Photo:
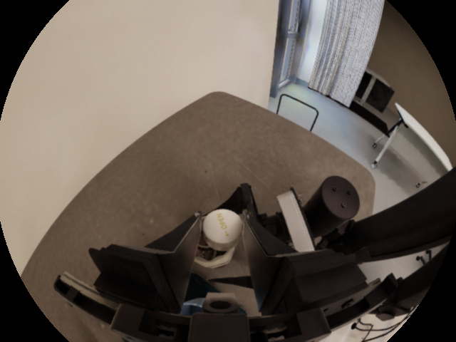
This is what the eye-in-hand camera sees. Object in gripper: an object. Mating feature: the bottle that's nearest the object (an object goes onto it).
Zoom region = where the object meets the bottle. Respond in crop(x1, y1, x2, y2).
crop(150, 160, 270, 280)
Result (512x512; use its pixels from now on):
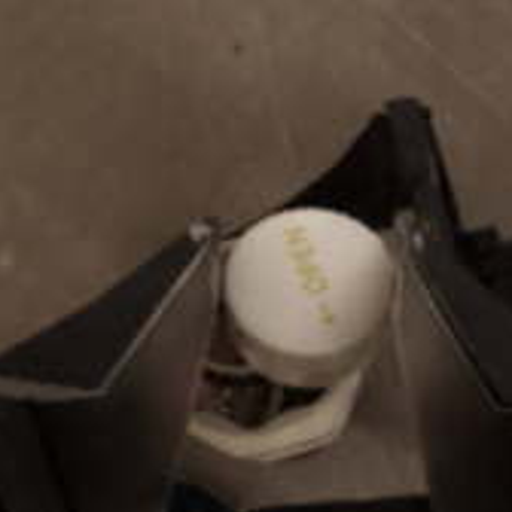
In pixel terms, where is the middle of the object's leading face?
(309, 315)
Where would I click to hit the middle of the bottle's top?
(232, 308)
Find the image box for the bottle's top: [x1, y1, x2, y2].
[173, 252, 291, 365]
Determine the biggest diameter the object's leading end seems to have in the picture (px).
159
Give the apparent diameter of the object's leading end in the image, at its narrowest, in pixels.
139
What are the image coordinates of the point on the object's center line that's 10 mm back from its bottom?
(309, 290)
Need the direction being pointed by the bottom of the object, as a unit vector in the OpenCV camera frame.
[-0.03, 0.75, 0.66]
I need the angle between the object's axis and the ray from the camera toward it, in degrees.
26
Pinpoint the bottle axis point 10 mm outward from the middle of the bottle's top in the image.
(226, 296)
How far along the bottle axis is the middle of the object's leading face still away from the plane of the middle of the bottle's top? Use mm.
Unclear when looking along the axis: about 1 to 16 mm. A side view would help.
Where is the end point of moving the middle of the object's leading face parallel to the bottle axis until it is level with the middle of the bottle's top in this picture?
(309, 326)
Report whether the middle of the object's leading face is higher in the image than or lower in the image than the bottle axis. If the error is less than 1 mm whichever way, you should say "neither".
Lower
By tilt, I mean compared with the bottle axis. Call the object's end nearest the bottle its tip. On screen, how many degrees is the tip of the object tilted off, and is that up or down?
14°, down
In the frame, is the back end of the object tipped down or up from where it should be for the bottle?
up
